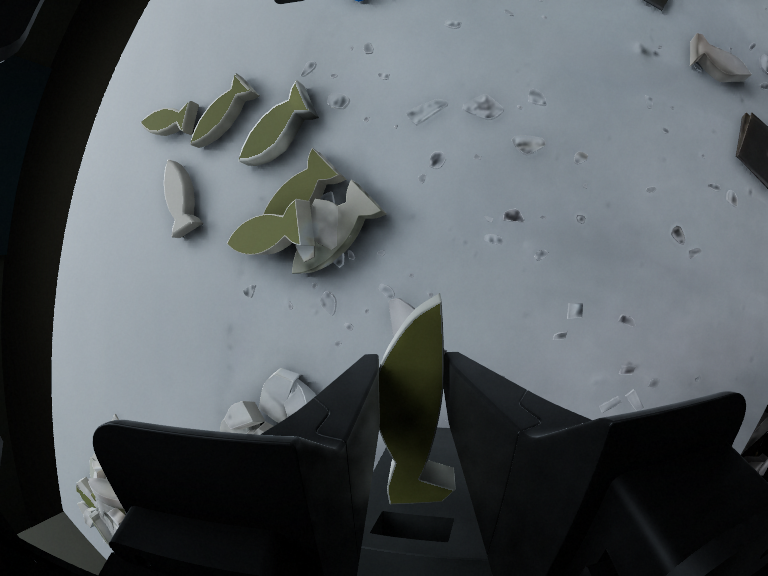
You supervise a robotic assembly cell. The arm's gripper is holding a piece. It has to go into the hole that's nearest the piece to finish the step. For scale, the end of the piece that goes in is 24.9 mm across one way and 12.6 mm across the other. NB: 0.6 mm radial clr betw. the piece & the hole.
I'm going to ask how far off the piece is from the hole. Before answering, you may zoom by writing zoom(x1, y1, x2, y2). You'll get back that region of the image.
zoom(250, 236, 590, 576)
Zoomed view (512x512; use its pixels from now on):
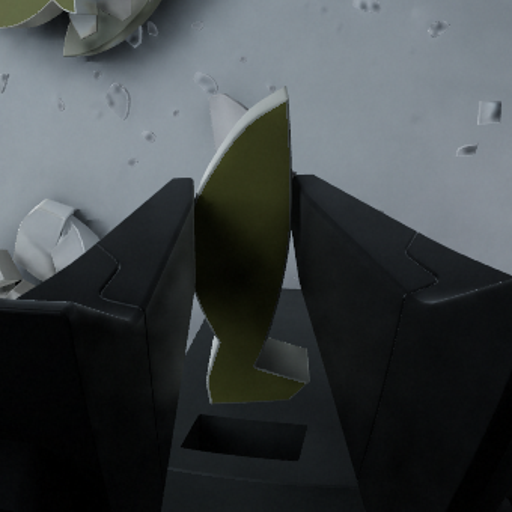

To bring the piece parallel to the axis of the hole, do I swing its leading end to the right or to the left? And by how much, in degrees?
1° left

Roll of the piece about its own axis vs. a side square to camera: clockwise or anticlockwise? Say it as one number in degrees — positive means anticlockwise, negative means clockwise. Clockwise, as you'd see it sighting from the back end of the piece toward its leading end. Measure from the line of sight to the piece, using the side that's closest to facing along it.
+3

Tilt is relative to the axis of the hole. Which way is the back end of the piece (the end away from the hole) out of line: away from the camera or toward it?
Toward it

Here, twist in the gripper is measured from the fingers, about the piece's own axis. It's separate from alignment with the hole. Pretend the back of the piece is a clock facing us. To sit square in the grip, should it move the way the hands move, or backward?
It should move backward, 2°.

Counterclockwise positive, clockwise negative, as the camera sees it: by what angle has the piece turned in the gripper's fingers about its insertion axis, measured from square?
-2°

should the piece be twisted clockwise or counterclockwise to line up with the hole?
clockwise

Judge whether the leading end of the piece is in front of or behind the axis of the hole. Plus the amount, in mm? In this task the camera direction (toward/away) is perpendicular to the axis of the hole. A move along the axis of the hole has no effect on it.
0.3 mm in front

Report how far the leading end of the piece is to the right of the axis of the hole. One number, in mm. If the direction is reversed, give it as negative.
+0.6

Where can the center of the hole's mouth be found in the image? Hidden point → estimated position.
x=245, y=437

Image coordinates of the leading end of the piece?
x=250, y=387

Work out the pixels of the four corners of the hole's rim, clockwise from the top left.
x=195, y=413, x=307, y=424, x=302, y=461, x=180, y=448

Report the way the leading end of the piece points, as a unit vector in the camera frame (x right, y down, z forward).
[0.01, 1.00, 0.08]

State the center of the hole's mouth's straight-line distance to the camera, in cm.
13.5 cm

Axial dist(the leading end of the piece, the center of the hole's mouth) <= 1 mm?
no

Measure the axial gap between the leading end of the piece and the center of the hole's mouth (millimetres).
14.1

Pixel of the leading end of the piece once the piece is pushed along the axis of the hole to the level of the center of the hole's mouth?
x=248, y=438

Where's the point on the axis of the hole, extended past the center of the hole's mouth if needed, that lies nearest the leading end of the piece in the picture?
x=248, y=386
